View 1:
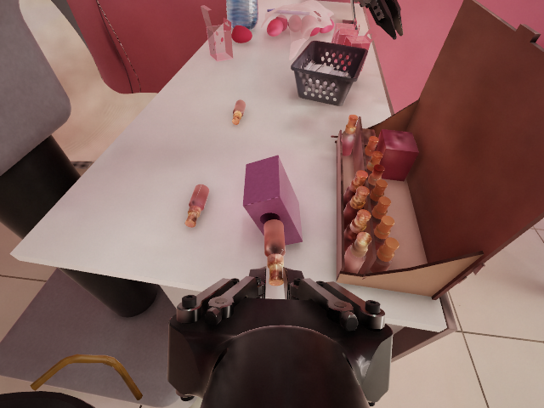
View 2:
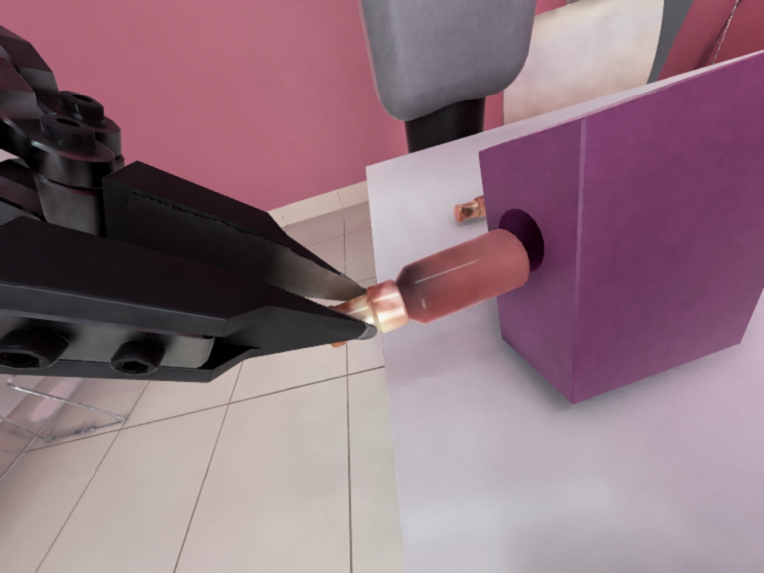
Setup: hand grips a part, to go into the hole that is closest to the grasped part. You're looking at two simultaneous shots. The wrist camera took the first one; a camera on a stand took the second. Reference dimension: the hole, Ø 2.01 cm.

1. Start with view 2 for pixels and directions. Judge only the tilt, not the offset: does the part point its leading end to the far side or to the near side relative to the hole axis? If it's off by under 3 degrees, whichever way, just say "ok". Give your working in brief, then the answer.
If it were straight, the part would be seen about 60° from end-on
It's seen about 60° from end-on
Its back end leans 60 - 60 = 0°
Answer: ok
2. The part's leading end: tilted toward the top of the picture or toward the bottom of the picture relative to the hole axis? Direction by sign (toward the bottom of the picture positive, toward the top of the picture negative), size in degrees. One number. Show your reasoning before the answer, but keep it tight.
Leading end at [510, 256]
30 mm back along its center line: [417, 293]
If it were straight, that would be at [416, 290]
The difference has a component of 2.5 px toward the bottom of the picture
At about 3.33 px/mm, that's 2.5 / 3.33 = 0.8 mm
Its back end leans asin(0.8 / 30) = 2° that way, so its leading end points toward the top of the picture
Answer: -2
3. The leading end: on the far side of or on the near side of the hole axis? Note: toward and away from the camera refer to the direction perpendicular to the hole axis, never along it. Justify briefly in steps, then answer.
View 2: leading end at [510, 256], hole at [518, 241]
View 1: leading end at [273, 224], hole at [270, 219]
Let g be the gap along the axis, d the offset away from view 2's camera, and s the offset downward in view 2
s ≈ 3.5 mm
In view 2 it looks 3.5 mm out along the axis: 0.84 g + 0.54 d - 0.01 s = 3.5
In view 1 it looks 3.5 mm across the axis (right is positive): -0.7 d + 0.72 s = 3.5
Solving: g = 5.1 mm, d = -1.4 mm
Answer: near side
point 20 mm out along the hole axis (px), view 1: [270, 236]
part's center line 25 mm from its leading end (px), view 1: [274, 246]
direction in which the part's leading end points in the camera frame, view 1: [-0.03, -0.77, 0.64]
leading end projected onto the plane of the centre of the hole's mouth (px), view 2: [525, 251]
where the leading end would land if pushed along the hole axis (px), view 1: [273, 220]
